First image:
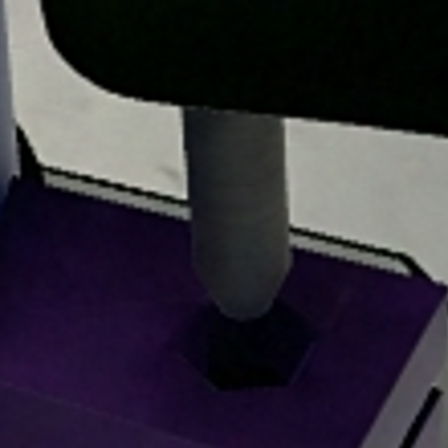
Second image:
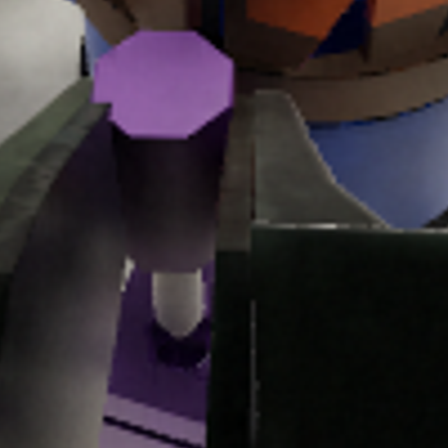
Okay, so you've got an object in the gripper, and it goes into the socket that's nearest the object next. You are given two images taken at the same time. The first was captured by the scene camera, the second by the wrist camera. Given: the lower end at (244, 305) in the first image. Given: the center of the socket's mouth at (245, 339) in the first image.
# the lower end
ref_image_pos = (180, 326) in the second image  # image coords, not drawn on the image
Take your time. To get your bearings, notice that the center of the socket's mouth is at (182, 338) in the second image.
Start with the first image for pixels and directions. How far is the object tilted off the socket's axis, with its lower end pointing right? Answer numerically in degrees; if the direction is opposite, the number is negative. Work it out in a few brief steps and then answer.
Lower end at (244, 305)
10 mm back along its center line: (237, 194)
If it were straight, that would be at (244, 192)
The difference has a component of 6.7 px left
At about 16.69 px/mm, that's 6.7 / 16.69 = 0.4 mm
Its top leans asin(0.4 / 10) = 2° that way, so its lower end points right
Answer: 2
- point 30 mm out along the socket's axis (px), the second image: (178, 215)
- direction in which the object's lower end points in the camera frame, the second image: [-0.01, 0.66, 0.75]
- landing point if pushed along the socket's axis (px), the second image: (181, 338)
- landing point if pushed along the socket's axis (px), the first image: (245, 341)
